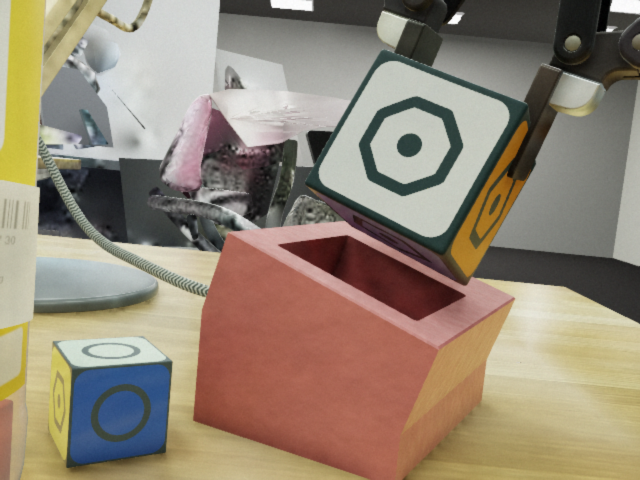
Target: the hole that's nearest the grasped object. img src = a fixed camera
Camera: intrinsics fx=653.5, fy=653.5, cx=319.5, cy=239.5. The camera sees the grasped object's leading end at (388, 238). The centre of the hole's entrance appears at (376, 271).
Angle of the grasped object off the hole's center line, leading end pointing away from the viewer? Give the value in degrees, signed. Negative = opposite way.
-19

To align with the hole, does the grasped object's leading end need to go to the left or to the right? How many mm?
0.5 mm right

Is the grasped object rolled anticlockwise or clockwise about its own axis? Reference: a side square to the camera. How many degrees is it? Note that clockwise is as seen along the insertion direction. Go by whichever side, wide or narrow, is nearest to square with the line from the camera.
20° clockwise
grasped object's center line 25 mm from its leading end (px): (423, 177)
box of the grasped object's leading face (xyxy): [301, 182, 466, 288]
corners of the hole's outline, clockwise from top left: (275, 244), (347, 234), (467, 295), (416, 321)
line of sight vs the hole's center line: 74°
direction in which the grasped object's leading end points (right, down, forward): [-0.50, 0.86, -0.05]
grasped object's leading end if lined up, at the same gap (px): (390, 239)
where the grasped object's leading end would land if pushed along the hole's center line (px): (375, 270)
